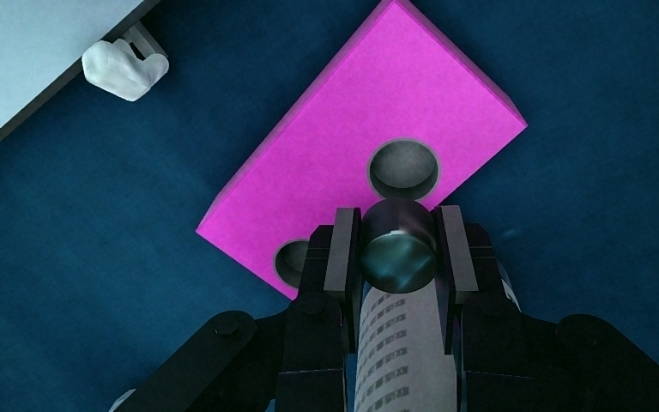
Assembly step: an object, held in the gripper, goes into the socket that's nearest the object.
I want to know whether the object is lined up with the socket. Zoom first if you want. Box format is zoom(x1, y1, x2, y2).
zoom(300, 110, 520, 330)
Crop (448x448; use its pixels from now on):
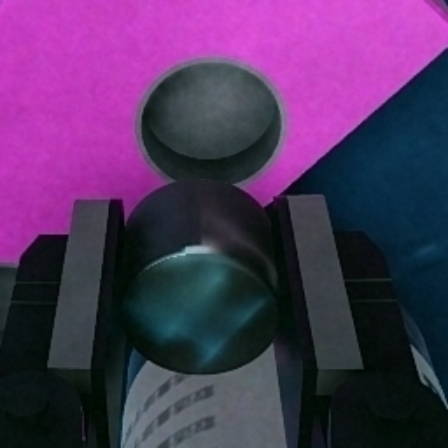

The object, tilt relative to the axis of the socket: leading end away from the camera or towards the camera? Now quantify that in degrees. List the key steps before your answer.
Leading end at (197, 240)
10 mm back along its center line: (199, 281)
If it were straight, that would be at (198, 277)
The difference has a component of 4.5 px away from the camera
At about 5.87 px/mm, that's 4.5 / 5.87 = 0.8 mm
Its tail end leans asin(0.8 / 10) = 5° that way, so its leading end points towards the camera
Answer: towards, 5°

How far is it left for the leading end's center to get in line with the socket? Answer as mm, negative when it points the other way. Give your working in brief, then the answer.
Leading end at (197, 240), socket at (210, 127)
Gap along the axis ≈ 24.0 mm
Pushed straight in, it lands at (195, 166)
Its miss has a component of 16.3 px left
Scale that way ≈ 6.01 px/mm
Offset = 16.3 / 6.01 = 2.7 mm
Answer: -2.7

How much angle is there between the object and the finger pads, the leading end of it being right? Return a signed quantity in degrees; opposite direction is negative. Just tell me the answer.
0

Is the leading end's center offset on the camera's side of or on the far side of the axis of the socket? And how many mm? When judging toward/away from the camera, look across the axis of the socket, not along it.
far side, 7.2 mm
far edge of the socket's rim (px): (212, 188)
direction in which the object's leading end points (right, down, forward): [0.09, -0.55, 0.83]
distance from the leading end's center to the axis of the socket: 7.7 mm
